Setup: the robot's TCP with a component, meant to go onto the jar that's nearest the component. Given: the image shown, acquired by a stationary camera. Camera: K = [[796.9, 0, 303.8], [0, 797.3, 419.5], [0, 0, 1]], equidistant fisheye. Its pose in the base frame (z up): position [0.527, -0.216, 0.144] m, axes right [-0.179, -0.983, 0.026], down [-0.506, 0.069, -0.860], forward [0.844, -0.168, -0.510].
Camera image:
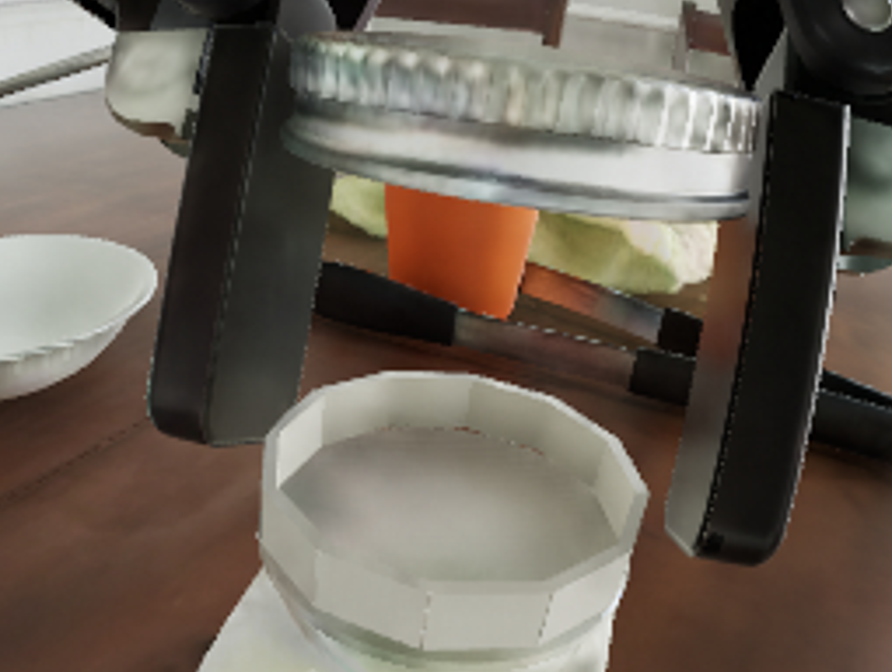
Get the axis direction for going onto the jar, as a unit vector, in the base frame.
[0.00, 0.00, -1.00]

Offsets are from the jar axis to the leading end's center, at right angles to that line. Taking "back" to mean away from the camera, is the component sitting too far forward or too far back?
too far back

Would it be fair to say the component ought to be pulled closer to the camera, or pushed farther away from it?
pulled

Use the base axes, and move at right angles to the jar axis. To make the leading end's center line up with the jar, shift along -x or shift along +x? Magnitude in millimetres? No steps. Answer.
7.6 mm -x

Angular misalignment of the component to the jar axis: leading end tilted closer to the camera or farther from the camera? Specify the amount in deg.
1° closer

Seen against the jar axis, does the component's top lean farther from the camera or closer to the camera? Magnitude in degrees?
1° farther
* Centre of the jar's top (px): [457, 460]
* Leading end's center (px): [519, 156]
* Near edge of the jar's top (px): [431, 591]
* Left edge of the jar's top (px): [268, 430]
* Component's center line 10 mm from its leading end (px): [531, 51]
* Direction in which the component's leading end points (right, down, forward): [-0.04, 0.86, 0.50]
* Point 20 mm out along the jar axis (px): [484, 265]
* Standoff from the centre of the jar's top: 28.1 mm
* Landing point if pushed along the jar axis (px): [484, 417]
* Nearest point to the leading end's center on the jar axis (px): [494, 174]
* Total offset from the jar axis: 9.6 mm
